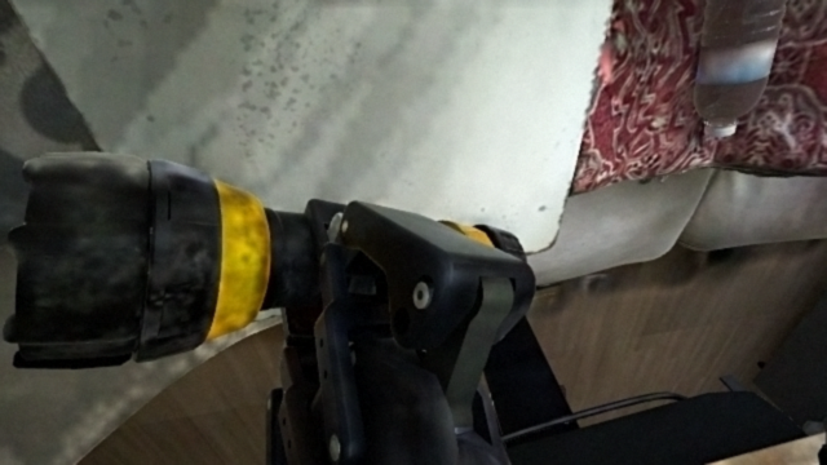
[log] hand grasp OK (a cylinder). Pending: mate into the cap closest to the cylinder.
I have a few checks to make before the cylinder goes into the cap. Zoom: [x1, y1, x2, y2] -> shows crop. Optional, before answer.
[180, 110, 520, 450]
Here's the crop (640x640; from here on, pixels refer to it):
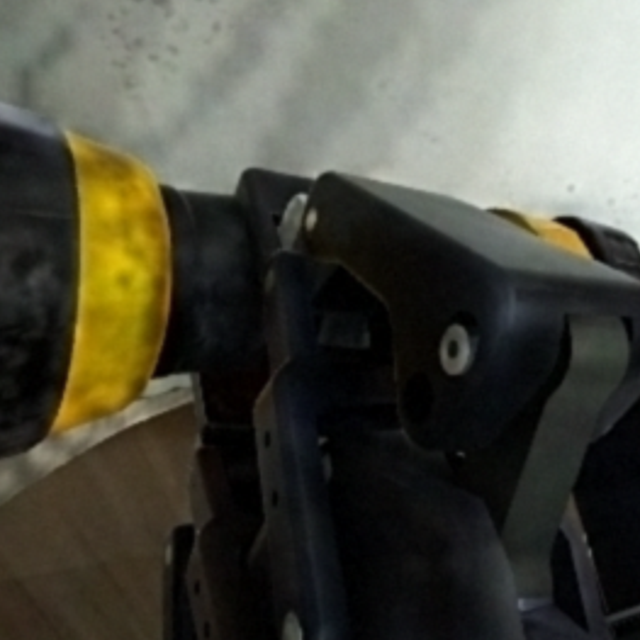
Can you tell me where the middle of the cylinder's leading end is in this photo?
(542, 285)
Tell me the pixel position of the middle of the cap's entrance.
(556, 287)
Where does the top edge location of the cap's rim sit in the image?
(563, 221)
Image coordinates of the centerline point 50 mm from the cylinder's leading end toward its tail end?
(433, 284)
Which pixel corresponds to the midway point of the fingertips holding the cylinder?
(252, 253)
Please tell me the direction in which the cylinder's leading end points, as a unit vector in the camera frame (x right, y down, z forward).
[0.75, 0.06, 0.65]
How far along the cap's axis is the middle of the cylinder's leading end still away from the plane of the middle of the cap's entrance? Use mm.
8.1 mm
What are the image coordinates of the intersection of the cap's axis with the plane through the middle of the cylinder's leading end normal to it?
(538, 285)
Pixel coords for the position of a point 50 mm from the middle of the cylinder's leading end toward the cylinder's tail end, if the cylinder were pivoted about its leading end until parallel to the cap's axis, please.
(415, 270)
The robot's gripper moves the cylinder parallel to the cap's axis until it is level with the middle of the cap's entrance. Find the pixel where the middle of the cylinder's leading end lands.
(561, 288)
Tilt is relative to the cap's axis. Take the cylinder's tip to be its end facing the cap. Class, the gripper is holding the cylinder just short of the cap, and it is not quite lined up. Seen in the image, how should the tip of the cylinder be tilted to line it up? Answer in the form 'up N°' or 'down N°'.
down 4°
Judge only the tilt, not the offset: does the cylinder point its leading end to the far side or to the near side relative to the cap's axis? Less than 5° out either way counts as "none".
far side
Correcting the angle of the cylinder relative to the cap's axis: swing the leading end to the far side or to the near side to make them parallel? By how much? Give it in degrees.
near side, 12°
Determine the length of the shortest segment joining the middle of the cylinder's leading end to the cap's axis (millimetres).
2.4 mm
